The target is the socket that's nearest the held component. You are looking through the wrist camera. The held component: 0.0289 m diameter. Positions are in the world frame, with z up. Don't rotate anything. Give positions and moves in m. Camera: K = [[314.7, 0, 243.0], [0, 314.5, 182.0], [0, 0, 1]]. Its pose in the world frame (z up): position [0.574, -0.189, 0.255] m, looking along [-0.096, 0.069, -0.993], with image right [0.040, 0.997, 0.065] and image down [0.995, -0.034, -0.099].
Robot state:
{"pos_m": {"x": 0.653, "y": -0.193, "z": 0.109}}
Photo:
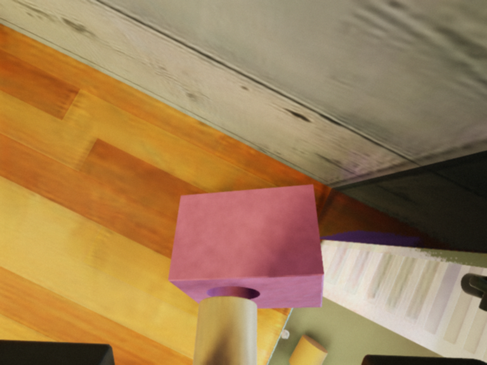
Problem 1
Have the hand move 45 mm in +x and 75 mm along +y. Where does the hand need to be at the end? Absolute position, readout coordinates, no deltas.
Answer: {"x": 0.698, "y": -0.118, "z": 0.109}
